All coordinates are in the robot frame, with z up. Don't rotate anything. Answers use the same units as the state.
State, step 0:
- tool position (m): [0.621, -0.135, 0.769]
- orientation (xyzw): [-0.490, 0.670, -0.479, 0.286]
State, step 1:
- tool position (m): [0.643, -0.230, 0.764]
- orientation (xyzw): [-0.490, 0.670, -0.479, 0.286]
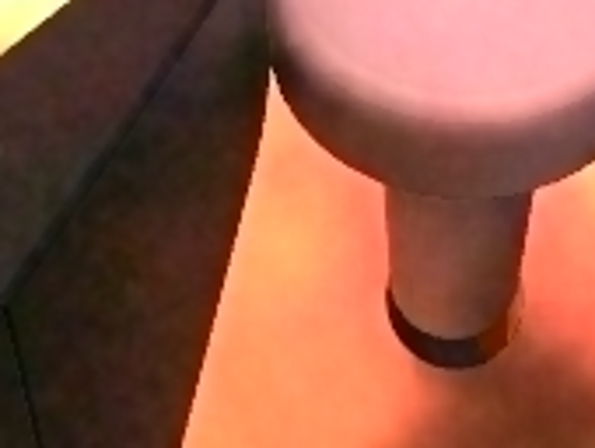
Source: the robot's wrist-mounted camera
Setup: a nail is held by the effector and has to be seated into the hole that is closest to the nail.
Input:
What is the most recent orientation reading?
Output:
[-0.490, 0.670, -0.479, 0.286]
